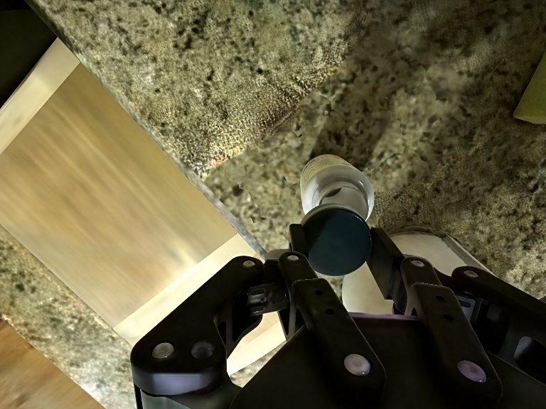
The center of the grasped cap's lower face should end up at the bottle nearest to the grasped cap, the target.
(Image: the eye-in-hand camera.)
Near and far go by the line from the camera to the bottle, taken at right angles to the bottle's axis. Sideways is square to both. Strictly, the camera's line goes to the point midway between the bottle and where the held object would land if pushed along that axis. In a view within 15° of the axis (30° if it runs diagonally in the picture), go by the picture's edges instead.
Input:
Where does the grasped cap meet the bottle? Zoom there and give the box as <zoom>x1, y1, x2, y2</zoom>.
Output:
<zoom>270, 130, 400, 260</zoom>
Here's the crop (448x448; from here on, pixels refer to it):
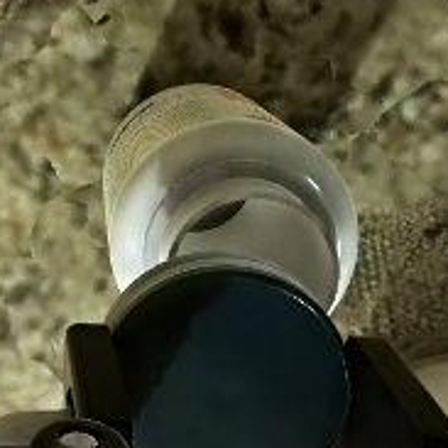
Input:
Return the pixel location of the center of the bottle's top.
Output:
(251, 276)
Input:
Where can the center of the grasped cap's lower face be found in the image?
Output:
(212, 363)
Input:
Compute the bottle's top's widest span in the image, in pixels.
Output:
177 px
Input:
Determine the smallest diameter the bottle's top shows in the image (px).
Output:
163 px
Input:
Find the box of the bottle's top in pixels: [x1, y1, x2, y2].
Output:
[164, 191, 339, 358]
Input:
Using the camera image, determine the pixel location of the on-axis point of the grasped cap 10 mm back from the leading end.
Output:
(221, 386)
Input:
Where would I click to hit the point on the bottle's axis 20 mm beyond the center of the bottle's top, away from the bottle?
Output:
(270, 310)
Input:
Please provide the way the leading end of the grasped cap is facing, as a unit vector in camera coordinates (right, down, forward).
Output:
[0.05, -0.27, 0.96]
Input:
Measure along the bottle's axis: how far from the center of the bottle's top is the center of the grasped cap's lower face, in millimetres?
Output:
18.4 mm
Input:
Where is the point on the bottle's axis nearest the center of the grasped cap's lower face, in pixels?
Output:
(269, 307)
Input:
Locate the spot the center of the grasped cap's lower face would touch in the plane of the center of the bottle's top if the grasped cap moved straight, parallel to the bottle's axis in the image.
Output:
(200, 328)
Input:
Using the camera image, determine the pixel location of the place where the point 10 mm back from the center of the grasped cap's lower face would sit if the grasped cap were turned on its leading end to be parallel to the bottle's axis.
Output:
(220, 386)
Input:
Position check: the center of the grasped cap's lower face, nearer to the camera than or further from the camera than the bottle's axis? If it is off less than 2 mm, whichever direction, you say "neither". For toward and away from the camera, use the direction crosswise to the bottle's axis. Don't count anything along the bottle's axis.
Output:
further
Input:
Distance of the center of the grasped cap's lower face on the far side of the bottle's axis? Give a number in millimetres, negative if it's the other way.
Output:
+5.5
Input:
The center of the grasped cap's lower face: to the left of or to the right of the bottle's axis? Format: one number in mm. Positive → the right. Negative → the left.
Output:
-12.2
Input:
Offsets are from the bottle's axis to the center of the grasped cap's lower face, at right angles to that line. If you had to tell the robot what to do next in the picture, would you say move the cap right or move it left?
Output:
I'd say move it right.
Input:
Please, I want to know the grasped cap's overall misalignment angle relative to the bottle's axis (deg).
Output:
1.0°
